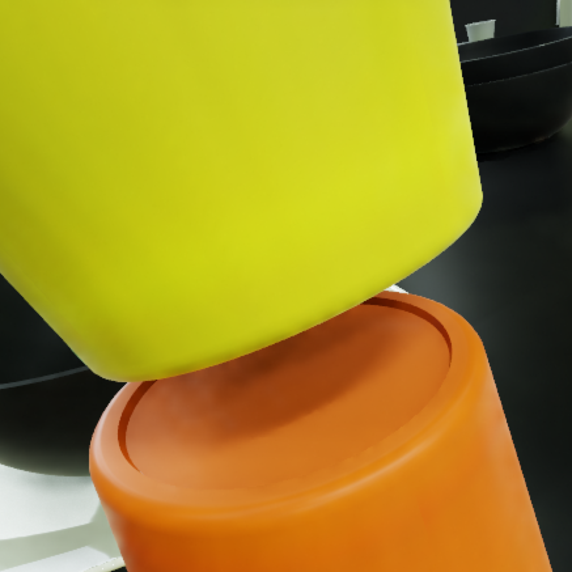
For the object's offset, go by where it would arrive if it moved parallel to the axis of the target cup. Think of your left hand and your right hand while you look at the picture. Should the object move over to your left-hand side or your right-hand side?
It should move over to the left-hand side.
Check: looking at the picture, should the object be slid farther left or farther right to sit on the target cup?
Farther left
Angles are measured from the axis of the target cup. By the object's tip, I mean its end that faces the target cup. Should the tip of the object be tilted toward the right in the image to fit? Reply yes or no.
no
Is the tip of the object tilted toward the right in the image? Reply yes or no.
yes
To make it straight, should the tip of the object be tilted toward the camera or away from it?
The tip should be tilted 9° away from the camera.
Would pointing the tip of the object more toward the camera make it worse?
Yes
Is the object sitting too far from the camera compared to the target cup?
Yes
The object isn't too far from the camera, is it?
Yes, it is.
